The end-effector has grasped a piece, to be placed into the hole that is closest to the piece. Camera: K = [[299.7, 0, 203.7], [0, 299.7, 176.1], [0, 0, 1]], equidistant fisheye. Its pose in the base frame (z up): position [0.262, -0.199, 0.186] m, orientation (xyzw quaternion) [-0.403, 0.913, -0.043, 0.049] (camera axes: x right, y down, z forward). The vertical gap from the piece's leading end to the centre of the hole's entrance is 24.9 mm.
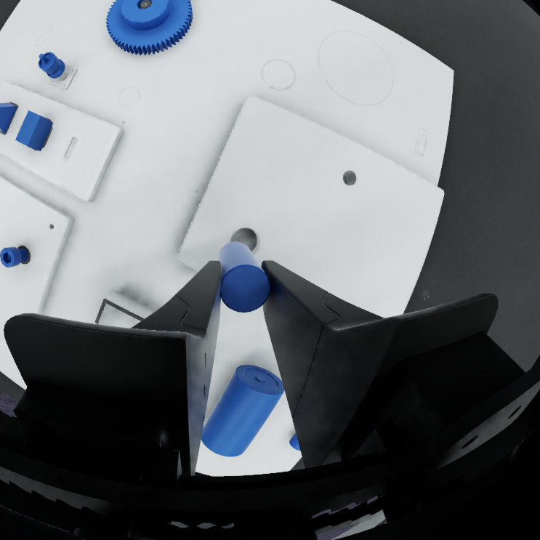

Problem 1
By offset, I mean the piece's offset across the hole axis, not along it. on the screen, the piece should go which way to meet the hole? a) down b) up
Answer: b
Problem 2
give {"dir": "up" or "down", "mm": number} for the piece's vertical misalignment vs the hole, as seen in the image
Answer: {"dir": "down", "mm": 4.6}
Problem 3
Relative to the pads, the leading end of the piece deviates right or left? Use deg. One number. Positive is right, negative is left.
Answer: +1
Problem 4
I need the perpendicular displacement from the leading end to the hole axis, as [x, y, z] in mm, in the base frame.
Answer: [-1.2, -8.1, 0.0]
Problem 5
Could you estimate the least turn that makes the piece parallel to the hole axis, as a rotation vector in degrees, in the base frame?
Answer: [1, 3, 0]
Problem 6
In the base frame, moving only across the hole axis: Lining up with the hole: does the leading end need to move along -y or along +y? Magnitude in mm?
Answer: -y, 8.1 mm
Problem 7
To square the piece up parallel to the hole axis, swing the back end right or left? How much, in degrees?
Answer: Left, 2°
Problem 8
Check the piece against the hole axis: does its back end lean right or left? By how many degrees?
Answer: Right, 2°
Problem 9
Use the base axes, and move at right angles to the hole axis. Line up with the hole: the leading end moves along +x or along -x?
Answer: -x
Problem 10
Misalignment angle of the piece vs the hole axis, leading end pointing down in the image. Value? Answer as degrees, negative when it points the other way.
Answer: -3
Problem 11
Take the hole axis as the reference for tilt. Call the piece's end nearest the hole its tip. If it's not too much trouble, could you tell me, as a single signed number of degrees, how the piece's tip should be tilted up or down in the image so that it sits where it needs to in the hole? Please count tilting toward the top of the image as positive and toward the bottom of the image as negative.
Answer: -3°
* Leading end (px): (235,258)
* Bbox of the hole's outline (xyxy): [229, 227, 260, 257]
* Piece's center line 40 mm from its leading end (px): (243,280)
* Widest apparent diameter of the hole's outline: 30 px
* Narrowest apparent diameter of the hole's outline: 29 px
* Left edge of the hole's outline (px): (229,243)
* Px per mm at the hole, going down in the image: 1.8
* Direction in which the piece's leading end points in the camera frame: [0.03, 0.07, 1.00]
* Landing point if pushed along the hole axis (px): (232,251)
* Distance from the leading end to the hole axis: 8.2 mm
